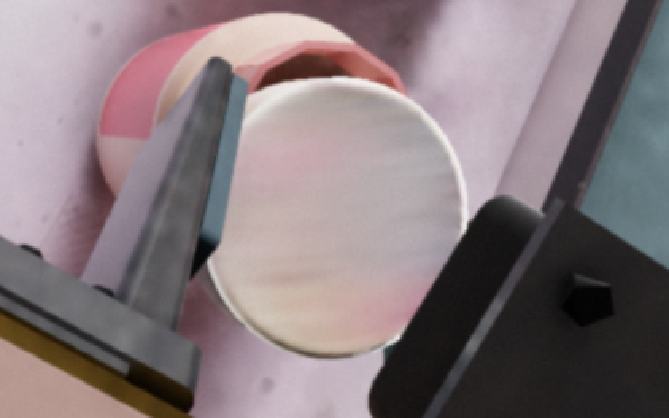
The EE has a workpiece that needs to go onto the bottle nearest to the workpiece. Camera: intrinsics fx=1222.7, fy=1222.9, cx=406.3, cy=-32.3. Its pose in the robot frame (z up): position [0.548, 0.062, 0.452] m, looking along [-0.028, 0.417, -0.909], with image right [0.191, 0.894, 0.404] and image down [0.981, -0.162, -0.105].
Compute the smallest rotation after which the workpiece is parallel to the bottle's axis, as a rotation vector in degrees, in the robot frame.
[-2, 0, 0]
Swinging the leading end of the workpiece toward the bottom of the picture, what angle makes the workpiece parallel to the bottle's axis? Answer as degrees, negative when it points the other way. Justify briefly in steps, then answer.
Leading end at (305, 207)
10 mm back along its center line: (324, 212)
If it were straight, that would be at (327, 212)
The difference has a component of 0.5 px toward the bottom of the picture
At about 6.65 px/mm, that's 0.5 / 6.65 = 0.1 mm
Its rear end leans asin(0.1 / 10) = 1° that way, so its leading end points toward the top of the picture
=> 1
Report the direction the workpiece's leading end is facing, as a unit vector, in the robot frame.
[0.01, 0.04, -1.00]
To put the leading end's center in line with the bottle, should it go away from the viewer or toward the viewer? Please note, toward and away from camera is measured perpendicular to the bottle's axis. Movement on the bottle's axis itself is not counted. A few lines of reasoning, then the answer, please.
Leading end at (305, 207), bottle at (327, 142)
Gap along the axis ≈ 9.9 mm
Pushed straight on, it lands at (286, 203)
Its miss has a component of 31.5 px toward the viewer
Scale that way ≈ 5.55 px/mm
Offset = 31.5 / 5.55 = 5.7 mm
=> away
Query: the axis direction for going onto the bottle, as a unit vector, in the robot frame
[0.00, 0.00, -1.00]
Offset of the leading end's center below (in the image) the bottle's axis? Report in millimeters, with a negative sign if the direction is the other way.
11.1
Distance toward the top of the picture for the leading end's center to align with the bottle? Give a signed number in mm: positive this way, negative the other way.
11.1
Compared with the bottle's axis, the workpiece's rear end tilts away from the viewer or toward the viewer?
toward
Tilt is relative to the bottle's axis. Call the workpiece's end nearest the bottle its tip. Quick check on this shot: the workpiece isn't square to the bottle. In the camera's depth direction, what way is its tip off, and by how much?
Away from the camera, 2°
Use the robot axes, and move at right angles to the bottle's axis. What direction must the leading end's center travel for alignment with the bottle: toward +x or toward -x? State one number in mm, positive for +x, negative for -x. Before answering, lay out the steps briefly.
Move toward the bottom of the picture ≈ -11.1 mm, along [0.94, -0.35, 0.00]
Move away from the viewer ≈ 5.7 mm, along [0.35, 0.94, 0.00]
x: -11.1 × 0.94 + 5.7 × 0.35 = -8.4 mm
=> -8.4
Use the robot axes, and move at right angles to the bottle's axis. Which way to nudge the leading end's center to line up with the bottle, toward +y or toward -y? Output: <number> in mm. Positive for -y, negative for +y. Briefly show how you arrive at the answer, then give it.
Move toward the bottom of the picture ≈ -11.1 mm, along [0.94, -0.35, 0.00]
Move away from the viewer ≈ 5.7 mm, along [0.35, 0.94, 0.00]
y: -11.1 × -0.35 + 5.7 × 0.94 = 9.2 mm
=> -9.2
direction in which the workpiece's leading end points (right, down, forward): [-0.37, 0.11, 0.92]
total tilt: 2°
